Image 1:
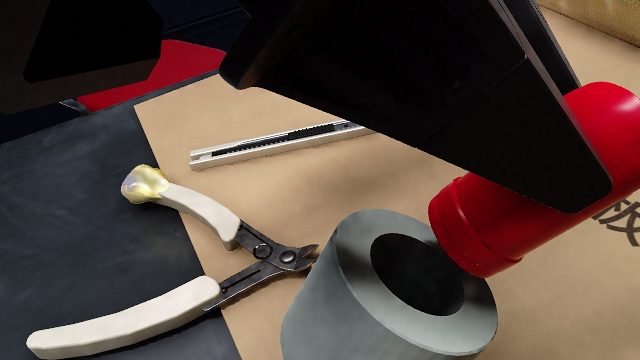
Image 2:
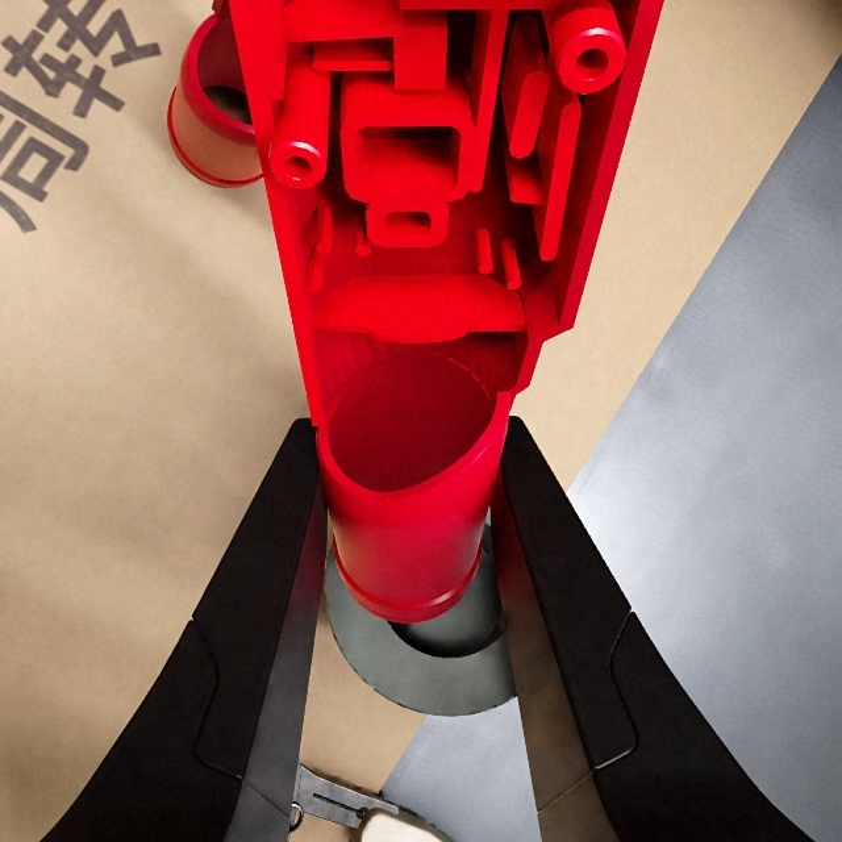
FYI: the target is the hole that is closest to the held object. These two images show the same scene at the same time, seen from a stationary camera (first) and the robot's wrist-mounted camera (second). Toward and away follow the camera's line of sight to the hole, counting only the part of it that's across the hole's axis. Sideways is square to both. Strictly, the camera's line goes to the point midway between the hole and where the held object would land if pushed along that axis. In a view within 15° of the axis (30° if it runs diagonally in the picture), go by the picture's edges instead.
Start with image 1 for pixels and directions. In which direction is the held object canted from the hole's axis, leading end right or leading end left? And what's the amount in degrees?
left, 15°
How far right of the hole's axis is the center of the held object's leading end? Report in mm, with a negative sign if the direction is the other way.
3.4
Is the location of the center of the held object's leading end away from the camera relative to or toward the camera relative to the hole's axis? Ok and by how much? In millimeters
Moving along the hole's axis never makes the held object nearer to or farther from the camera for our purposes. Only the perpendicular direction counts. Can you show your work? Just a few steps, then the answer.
Leading end at (461, 236), hole at (417, 271)
Gap along the axis ≈ 12.4 mm
Pushed straight in, it lands at (437, 266)
Its miss has a component of 16.7 px away from the camera
Scale that way ≈ 1.95 px/mm
Offset = 16.7 / 1.95 = 8.6 mm
=> away, 8.6 mm
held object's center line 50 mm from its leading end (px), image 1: (632, 119)
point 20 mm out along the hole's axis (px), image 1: (457, 220)
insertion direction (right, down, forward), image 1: [-0.40, 0.75, 0.53]
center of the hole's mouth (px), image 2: (448, 583)
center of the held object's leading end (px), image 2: (407, 556)
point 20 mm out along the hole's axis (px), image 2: (454, 573)
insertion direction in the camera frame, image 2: [-0.01, 0.30, 0.95]
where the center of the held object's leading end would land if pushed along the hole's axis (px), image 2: (408, 563)
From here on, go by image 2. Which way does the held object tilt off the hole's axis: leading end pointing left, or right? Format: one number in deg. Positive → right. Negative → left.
0
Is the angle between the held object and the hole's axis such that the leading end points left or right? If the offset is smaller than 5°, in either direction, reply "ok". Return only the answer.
ok
